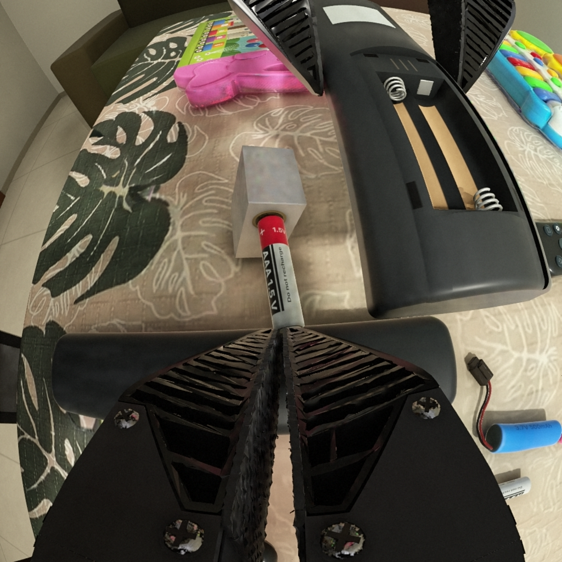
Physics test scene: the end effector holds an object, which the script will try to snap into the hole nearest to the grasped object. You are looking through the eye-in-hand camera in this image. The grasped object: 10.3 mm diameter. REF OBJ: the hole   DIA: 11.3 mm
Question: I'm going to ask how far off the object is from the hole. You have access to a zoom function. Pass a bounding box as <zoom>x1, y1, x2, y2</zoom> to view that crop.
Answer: <zoom>190, 160, 350, 320</zoom>
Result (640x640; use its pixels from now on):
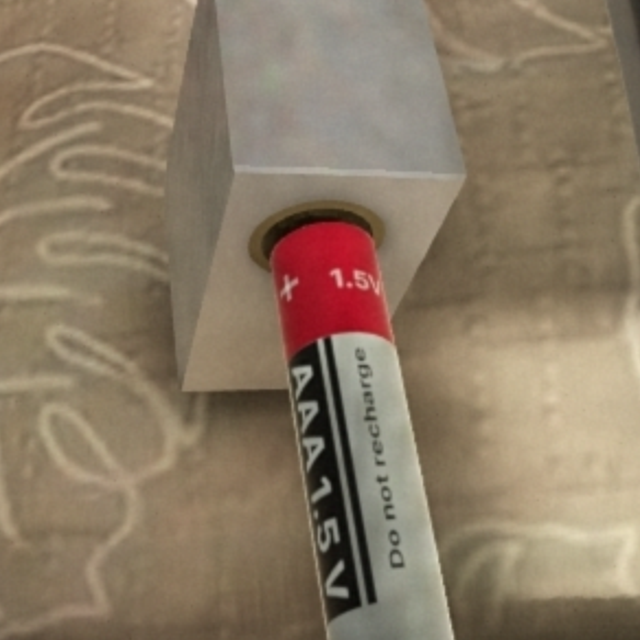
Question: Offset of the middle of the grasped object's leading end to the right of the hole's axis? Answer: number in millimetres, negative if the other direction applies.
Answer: 0
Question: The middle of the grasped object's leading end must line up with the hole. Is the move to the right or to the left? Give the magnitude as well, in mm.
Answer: 0 mm
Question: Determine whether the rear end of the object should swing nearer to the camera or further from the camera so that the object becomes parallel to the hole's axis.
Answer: Further
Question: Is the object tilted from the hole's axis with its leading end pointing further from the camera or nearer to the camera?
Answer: Further
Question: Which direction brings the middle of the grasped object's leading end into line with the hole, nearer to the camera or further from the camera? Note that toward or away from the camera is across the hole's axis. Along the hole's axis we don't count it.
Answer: Further
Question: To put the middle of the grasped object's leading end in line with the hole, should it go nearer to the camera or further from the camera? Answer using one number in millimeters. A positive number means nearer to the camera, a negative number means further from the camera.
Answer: -2
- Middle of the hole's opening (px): (316, 241)
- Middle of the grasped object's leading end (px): (320, 242)
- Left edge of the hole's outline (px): (261, 249)
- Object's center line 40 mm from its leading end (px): (389, 630)
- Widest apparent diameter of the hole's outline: 112 px
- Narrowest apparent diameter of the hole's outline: 61 px
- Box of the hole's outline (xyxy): [261, 208, 372, 271]
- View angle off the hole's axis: 57°
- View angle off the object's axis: 53°
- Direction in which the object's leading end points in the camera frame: [-0.16, -0.90, 0.41]
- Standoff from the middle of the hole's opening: 2 mm
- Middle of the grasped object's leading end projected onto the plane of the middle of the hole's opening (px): (318, 227)
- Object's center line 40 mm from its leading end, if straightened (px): (382, 639)
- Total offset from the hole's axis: 2 mm
